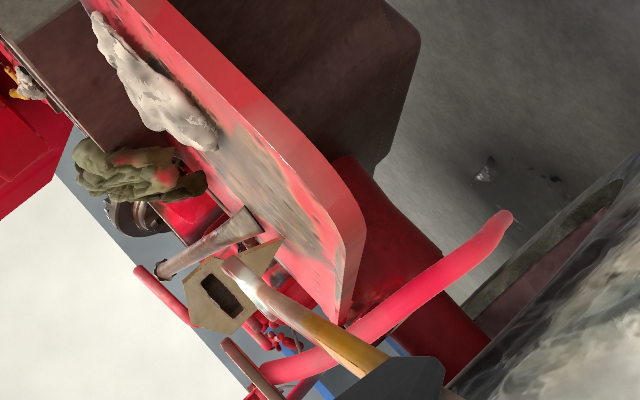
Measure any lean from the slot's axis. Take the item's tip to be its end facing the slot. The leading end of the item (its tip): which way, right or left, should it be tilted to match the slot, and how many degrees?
Right, 5°
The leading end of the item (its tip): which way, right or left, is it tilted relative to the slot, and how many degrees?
Left, 5°
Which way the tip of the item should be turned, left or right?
It should be turned to the right.
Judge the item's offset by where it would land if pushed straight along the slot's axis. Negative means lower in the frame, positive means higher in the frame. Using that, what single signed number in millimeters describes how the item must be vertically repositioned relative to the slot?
-26 mm
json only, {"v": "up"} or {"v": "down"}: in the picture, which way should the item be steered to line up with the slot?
{"v": "down"}
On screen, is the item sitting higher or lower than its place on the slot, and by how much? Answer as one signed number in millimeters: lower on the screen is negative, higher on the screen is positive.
+26 mm
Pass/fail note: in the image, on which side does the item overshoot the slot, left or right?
Left
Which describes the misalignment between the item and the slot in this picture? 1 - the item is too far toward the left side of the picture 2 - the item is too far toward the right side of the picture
1
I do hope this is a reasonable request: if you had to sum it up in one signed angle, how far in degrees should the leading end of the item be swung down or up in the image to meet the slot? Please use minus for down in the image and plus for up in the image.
-3°
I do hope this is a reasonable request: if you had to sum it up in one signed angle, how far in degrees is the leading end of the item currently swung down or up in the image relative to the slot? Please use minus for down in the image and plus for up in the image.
+3°
